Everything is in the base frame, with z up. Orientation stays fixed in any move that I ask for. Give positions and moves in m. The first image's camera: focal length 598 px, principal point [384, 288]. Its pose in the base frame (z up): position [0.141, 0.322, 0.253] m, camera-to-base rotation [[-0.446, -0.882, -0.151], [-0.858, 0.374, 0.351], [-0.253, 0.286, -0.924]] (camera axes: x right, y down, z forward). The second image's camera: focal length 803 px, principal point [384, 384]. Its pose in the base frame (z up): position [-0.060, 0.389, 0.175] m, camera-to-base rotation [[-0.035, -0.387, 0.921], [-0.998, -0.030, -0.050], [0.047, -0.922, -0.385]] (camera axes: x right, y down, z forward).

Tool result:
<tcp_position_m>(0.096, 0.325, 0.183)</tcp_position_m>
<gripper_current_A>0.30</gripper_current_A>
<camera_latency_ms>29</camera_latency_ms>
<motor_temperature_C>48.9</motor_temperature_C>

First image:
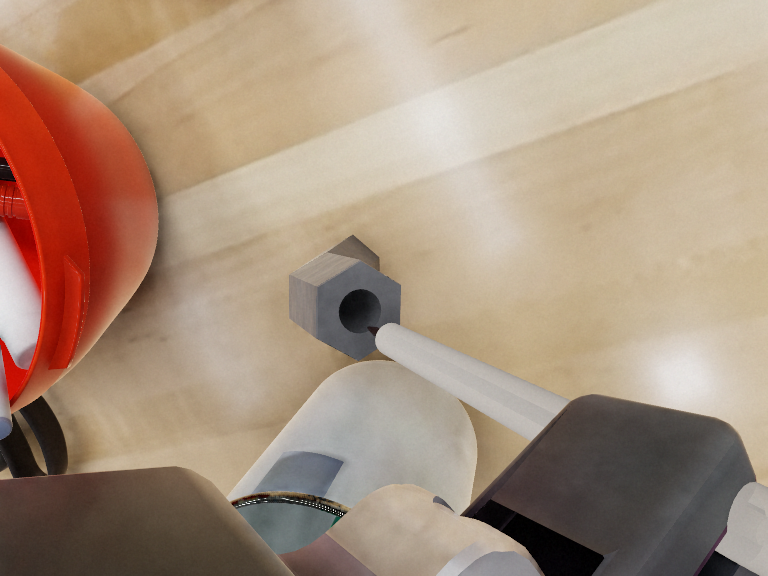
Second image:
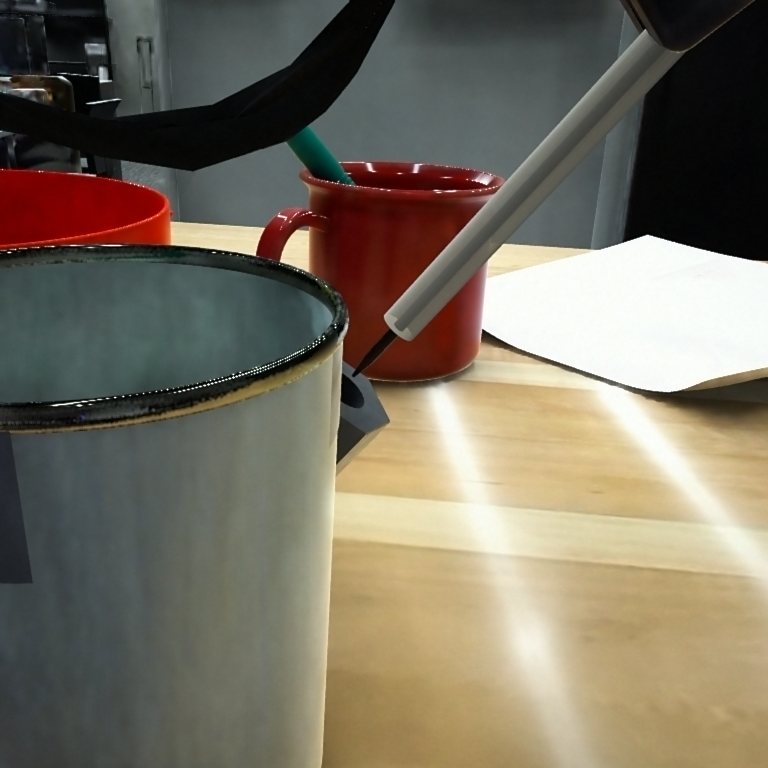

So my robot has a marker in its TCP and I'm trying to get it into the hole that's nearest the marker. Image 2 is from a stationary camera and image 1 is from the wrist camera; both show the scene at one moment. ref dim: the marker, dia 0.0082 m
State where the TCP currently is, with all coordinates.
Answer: (0.096, 0.325, 0.183)
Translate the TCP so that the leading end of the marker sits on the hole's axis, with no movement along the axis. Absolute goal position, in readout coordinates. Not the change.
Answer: (0.100, 0.324, 0.183)
